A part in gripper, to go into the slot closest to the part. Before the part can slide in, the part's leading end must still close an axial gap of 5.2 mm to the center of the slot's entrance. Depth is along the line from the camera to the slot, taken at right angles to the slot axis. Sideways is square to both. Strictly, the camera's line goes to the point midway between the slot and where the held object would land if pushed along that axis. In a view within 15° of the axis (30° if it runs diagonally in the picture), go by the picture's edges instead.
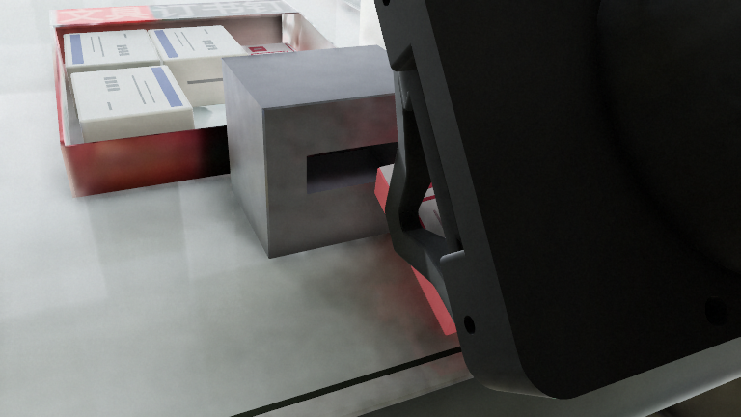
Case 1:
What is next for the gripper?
Swing the part's tail end 14° toward the top of the picture and 14° to the near side, pivoting on its leading end. Roll it 7° clockwise, as seen from its tail end. Shift the part 13.9 mm toward the bottom of the picture and 15.3 mm to the near side. Then slide it straight in.
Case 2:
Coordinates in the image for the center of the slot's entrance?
(353, 167)
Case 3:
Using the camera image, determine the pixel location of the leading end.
(418, 169)
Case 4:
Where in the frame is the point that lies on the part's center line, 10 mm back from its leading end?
(432, 192)
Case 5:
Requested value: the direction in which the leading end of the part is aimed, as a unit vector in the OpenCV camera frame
[-0.37, -0.76, 0.54]
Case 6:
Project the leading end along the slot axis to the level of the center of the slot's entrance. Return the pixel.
(411, 162)
